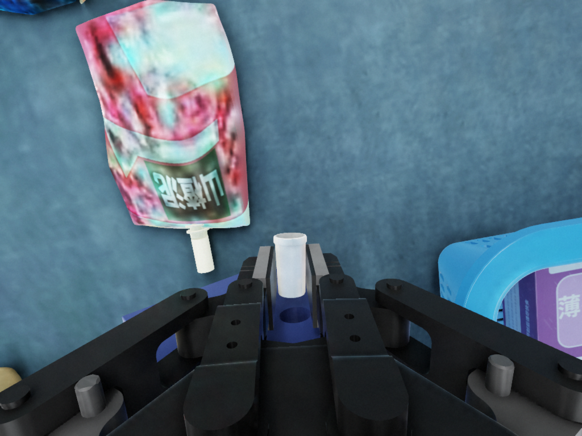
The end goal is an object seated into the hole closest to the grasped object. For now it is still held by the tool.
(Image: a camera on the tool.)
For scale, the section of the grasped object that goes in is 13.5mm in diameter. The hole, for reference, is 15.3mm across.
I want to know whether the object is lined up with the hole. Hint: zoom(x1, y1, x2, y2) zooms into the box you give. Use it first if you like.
zoom(240, 200, 380, 340)
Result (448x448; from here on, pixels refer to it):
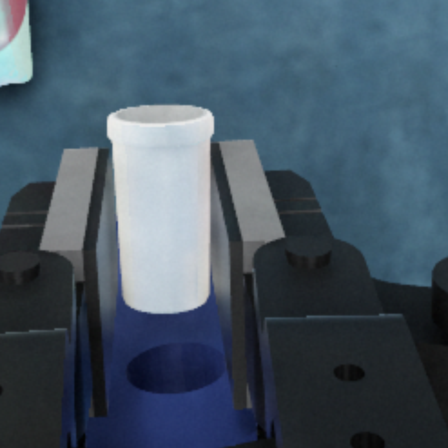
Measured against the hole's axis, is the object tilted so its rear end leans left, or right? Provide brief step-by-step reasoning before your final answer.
Leading end at (166, 298)
20 mm back along its center line: (161, 165)
If it were straight, that would be at (151, 168)
The difference has a component of 10.4 px right
At about 7.01 px/mm, that's 10.4 / 7.01 = 1.5 mm
Its rear end leans asin(1.5 / 20) = 4° that way, so its leading end points left
=> right
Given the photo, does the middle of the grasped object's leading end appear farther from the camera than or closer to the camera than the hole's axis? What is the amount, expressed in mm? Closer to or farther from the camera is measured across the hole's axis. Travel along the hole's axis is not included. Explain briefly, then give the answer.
Leading end at (166, 298), hole at (176, 367)
Gap along the axis ≈ 12.0 mm
Pushed straight in, it lands at (174, 373)
Its miss has a component of 6.0 px closer to the camera
Scale that way ≈ 3.34 px/mm
Offset = 6.0 / 3.34 = 1.8 mm
=> 1.8 mm closer
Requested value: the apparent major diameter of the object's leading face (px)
86
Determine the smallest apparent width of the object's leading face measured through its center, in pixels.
32
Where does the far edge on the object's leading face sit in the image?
(164, 283)
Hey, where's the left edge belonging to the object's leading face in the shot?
(122, 300)
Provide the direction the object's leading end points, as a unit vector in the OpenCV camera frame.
[0.03, 0.99, 0.15]
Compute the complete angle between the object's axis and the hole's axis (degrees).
6
